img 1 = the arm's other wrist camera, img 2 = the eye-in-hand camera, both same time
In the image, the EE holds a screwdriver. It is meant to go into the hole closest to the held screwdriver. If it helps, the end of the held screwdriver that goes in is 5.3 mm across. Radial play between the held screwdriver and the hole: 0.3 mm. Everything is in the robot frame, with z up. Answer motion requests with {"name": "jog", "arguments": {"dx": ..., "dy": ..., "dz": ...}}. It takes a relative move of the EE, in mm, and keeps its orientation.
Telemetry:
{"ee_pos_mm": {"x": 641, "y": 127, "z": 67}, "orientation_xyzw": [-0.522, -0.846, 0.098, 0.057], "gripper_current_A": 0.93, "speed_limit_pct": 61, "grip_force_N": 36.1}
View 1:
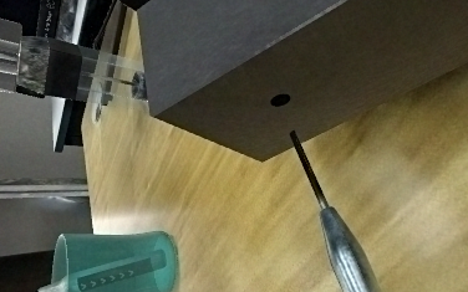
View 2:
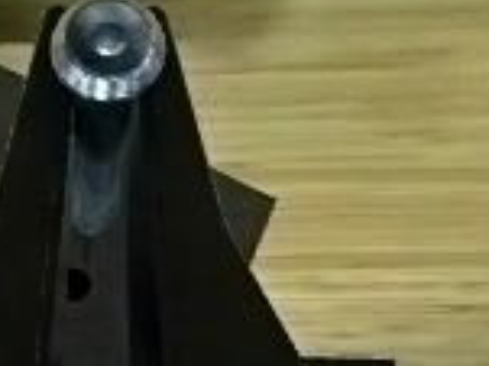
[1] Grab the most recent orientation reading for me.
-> [-0.522, -0.846, 0.098, 0.057]
